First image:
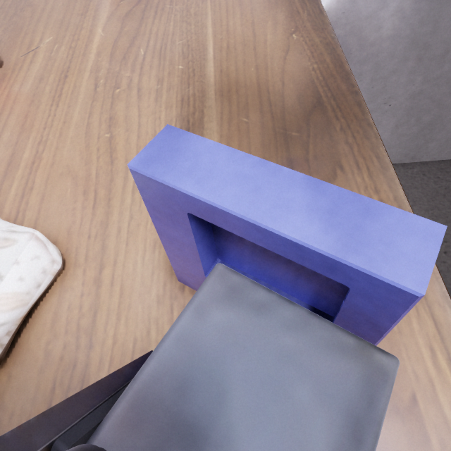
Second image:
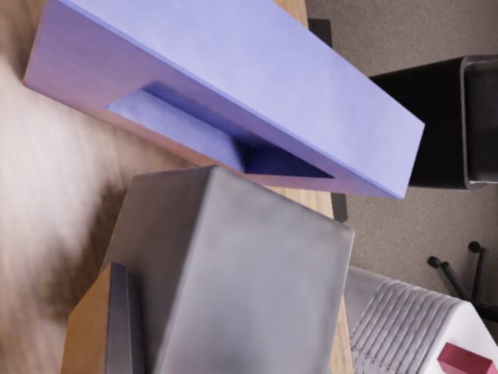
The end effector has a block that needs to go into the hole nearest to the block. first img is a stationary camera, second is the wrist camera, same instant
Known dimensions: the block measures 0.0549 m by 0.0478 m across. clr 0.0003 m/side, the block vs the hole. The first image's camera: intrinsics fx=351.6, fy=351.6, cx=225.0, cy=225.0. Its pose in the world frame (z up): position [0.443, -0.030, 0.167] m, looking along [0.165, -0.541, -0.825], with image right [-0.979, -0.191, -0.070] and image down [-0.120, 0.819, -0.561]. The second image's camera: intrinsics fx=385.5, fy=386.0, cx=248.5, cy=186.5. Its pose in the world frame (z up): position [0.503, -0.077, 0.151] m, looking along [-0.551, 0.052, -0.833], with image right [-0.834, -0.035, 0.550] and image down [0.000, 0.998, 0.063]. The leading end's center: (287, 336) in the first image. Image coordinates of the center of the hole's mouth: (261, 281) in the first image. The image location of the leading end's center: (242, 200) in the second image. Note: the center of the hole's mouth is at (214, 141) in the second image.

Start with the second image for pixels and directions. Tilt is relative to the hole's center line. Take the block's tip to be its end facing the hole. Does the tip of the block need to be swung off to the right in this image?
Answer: Yes.
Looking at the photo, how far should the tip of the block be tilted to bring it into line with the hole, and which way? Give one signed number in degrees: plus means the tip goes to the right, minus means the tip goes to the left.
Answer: 4°
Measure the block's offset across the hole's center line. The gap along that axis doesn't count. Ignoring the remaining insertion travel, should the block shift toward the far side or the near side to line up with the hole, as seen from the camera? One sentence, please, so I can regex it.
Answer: It should shift toward the near side.
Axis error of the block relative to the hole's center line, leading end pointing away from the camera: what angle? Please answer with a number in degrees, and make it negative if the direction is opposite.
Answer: 5
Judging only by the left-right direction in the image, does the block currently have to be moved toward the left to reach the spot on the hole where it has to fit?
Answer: Yes
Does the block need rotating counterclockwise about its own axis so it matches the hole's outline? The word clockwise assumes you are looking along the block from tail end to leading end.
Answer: yes
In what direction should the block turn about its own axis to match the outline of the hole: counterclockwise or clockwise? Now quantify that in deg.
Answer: counterclockwise, 4°
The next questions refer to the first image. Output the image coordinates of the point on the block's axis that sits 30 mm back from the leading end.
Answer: (243, 425)
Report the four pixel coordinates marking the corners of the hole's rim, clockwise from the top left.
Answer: (186, 211), (351, 288), (324, 340), (205, 277)
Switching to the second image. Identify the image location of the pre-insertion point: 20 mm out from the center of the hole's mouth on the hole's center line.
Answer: (190, 205)
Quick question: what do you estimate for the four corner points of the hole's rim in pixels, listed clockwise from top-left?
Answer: (102, 107), (156, 79), (337, 178), (244, 173)
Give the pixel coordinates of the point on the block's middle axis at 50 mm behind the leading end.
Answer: (197, 368)
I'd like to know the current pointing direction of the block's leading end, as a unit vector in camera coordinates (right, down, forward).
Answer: [0.25, -0.94, 0.23]
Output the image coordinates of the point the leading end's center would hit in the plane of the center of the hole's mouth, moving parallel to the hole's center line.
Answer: (255, 162)
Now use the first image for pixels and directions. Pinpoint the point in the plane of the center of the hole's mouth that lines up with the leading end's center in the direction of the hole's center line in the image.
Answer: (303, 304)
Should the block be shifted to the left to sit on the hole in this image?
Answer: Yes
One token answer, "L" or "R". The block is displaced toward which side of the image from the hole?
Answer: R
